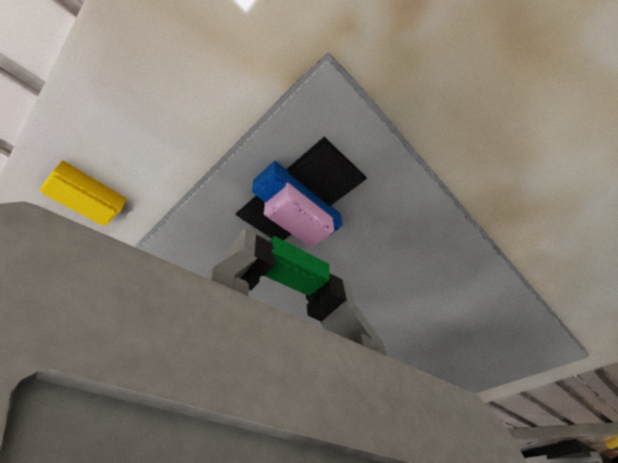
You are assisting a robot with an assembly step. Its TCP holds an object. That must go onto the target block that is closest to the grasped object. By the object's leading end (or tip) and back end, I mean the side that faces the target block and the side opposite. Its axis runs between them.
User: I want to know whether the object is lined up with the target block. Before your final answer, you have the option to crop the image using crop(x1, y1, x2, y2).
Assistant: crop(210, 170, 340, 300)
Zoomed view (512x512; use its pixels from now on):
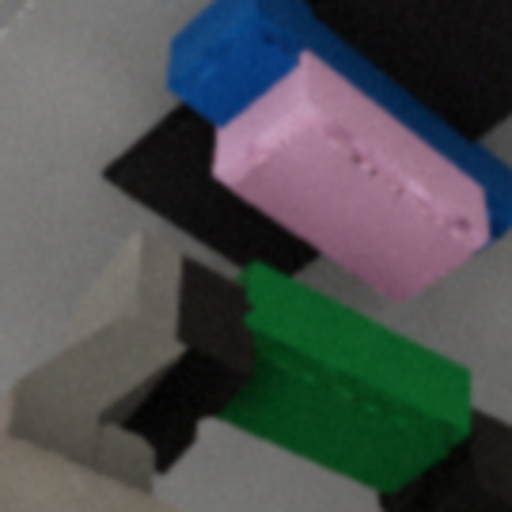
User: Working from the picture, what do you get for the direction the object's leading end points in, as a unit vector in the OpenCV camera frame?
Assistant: [0.05, -0.73, 0.69]
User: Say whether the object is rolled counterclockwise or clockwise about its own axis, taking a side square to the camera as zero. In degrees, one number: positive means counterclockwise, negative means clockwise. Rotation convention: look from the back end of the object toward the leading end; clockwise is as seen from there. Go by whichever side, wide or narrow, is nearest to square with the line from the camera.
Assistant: -31
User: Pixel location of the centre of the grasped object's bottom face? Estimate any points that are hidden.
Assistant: (329, 349)
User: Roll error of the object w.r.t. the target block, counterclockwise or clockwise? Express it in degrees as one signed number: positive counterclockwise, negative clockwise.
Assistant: 10
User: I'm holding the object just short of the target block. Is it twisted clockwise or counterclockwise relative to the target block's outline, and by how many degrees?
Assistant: Counterclockwise, 10 degrees.
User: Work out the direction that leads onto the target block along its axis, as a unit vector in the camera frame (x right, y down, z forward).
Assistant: [-0.05, -0.70, 0.71]
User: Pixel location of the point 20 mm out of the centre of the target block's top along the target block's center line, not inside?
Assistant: (362, 346)
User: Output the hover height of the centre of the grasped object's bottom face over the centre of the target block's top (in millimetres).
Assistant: 8.6 mm
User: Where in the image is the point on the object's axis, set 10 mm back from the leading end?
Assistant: (322, 416)
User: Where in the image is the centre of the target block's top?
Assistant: (356, 220)
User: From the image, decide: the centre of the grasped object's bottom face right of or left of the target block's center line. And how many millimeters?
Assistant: Left, 3.7 mm
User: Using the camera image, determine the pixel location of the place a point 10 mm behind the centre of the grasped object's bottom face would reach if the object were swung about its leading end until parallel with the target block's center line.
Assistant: (331, 414)
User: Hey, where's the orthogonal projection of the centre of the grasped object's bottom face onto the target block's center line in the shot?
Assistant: (358, 271)
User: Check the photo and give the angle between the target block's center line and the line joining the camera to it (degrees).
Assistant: 43 degrees
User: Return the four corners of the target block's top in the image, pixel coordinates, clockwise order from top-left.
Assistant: (223, 187), (307, 120), (481, 251), (398, 308)
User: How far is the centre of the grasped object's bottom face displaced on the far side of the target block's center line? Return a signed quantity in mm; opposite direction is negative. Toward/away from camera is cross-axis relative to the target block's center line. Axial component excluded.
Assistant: 13.5
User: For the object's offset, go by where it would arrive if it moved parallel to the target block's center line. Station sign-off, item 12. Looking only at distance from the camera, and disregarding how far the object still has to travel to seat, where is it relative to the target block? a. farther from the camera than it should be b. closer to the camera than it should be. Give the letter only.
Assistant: a
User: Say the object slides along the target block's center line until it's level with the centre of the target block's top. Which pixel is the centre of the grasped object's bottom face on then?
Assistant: (328, 299)
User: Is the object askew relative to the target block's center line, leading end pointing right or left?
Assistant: Right
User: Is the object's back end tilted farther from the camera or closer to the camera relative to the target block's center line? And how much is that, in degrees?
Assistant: Farther, 2 degrees
